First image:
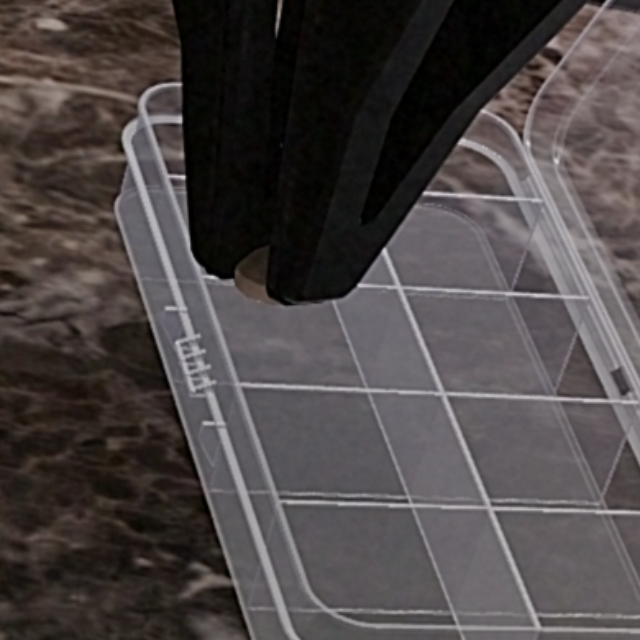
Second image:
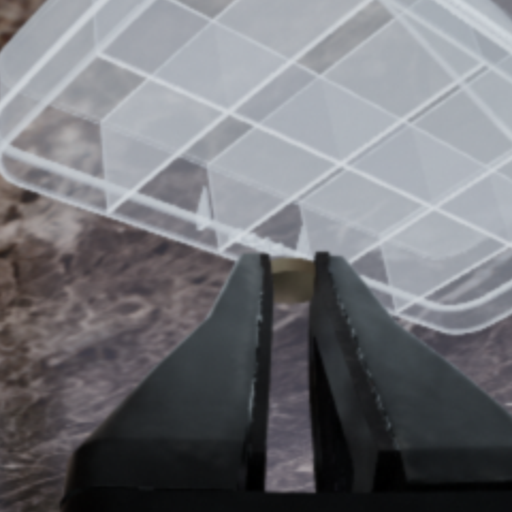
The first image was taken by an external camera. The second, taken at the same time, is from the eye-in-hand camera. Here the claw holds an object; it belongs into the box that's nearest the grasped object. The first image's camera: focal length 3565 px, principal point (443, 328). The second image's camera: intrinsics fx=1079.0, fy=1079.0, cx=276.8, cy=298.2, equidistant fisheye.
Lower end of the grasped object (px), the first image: (274, 292)
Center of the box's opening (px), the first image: (320, 334)
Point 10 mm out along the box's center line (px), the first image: (337, 279)
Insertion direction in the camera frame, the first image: [-0.26, 0.79, 0.56]
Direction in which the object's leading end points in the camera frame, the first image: [-0.13, 0.85, 0.51]
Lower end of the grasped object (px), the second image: (290, 267)
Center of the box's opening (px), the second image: (326, 229)
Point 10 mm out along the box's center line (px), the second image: (337, 277)
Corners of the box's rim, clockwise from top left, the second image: (222, 251), (341, 166), (431, 208), (314, 283)
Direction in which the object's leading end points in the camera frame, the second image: [-0.01, -0.88, 0.48]
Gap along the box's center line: 4.8 mm
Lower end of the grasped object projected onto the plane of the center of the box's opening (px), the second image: (286, 244)
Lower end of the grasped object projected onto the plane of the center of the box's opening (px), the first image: (266, 318)
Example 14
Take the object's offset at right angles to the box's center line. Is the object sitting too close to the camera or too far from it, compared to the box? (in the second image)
Too far
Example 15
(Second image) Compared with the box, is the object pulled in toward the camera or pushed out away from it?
Pushed out
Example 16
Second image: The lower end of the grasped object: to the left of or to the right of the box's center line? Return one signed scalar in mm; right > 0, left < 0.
-7.7
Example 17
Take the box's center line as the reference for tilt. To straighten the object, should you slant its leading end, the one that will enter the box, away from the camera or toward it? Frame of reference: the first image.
away
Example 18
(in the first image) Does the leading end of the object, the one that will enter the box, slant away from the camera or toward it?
toward
